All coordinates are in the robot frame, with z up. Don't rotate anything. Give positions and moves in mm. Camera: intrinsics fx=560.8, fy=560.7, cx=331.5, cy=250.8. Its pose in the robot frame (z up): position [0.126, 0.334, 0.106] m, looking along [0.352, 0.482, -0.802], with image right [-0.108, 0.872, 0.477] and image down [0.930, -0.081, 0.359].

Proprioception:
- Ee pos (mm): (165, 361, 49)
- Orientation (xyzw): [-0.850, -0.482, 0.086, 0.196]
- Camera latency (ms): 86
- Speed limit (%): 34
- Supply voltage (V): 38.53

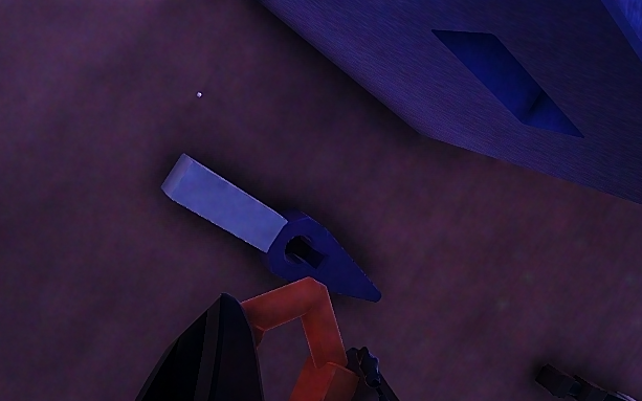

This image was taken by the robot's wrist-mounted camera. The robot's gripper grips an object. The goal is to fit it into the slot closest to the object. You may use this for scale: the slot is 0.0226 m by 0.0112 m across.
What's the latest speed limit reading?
34%
